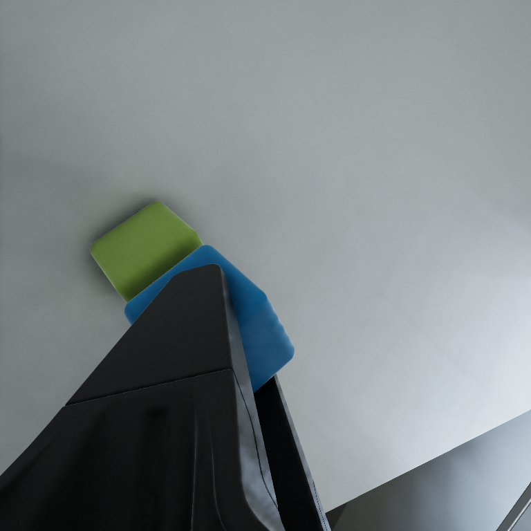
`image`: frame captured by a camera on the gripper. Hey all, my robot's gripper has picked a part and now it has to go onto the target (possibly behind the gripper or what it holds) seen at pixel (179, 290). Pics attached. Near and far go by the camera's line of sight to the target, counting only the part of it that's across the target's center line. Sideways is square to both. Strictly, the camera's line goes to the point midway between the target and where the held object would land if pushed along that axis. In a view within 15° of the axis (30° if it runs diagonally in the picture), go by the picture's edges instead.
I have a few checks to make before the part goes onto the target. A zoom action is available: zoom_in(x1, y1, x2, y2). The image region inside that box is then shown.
zoom_in(40, 180, 290, 430)
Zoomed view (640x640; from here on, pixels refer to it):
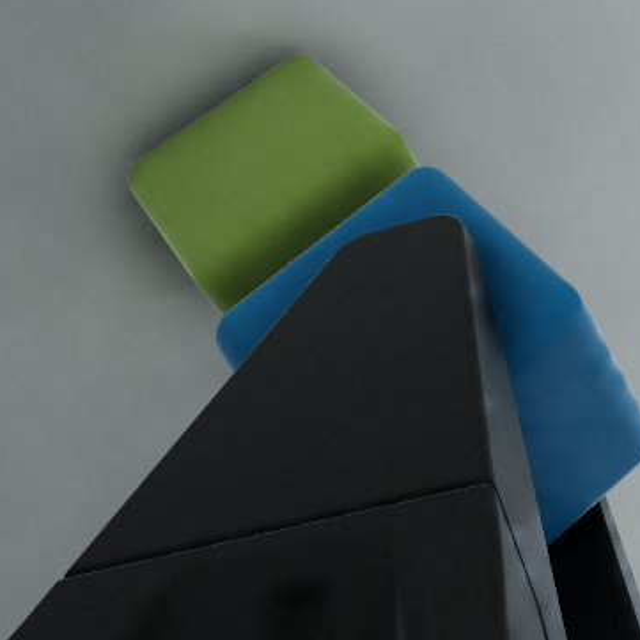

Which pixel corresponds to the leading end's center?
(375, 312)

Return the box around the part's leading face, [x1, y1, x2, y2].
[199, 149, 517, 458]

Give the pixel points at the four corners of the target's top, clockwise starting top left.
(200, 281), (401, 135), (486, 284), (317, 417)

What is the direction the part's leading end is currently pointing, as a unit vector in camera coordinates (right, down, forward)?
[-0.57, -0.47, 0.67]

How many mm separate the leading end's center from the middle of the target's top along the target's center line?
11.2 mm

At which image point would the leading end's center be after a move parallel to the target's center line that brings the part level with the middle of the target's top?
(327, 258)

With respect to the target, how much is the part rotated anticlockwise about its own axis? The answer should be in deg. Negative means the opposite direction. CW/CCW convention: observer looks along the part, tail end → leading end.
2

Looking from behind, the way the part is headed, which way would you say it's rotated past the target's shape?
Counterclockwise.

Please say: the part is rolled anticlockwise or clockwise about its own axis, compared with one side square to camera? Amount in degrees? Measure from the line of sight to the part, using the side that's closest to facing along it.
Clockwise, 2°

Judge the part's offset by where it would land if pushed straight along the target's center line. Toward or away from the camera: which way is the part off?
Toward the camera

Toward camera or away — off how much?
5.5 mm toward the camera.
